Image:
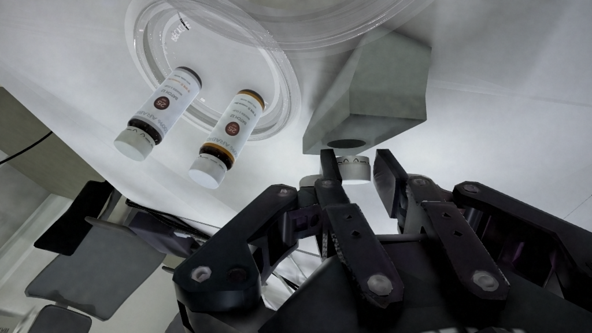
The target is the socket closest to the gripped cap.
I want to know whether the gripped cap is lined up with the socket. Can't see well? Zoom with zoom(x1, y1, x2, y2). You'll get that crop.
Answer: zoom(310, 110, 410, 210)
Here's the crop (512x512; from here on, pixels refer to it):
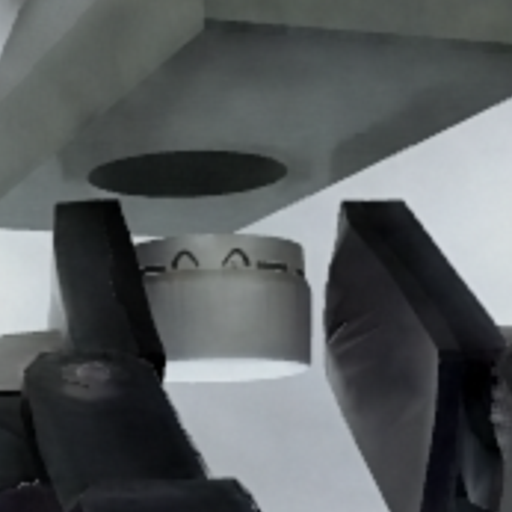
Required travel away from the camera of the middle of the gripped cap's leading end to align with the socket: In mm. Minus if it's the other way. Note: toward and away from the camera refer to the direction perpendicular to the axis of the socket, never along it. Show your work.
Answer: Leading end at (208, 251), socket at (186, 175)
Gap along the axis ≈ 10.6 mm
Pushed straight in, it lands at (205, 159)
Its miss has a component of 15.2 px nearer to the camera
Scale that way ≈ 2.09 px/mm
Offset = 15.2 / 2.09 = 7.3 mm
=> 7.3
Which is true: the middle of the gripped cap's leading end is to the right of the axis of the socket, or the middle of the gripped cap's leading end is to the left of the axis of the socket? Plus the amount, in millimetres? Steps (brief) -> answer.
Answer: Leading end at (208, 251), socket at (186, 175)
Gap along the axis ≈ 10.6 mm
Pushed straight in, it lands at (205, 159)
Its miss has a component of 19.8 px to the right
Scale that way ≈ 8.82 px/mm
Offset = 19.8 / 8.82 = 2.2 mm
=> Right, 2.2 mm
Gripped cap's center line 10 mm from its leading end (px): (211, 340)
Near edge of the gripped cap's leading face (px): (208, 233)
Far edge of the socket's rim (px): (187, 197)
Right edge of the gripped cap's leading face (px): (303, 248)
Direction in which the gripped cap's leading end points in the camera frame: [0.00, -0.99, 0.16]
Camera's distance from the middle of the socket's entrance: 18.5 cm
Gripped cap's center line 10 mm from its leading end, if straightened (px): (210, 340)
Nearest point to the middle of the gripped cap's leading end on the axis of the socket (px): (188, 264)
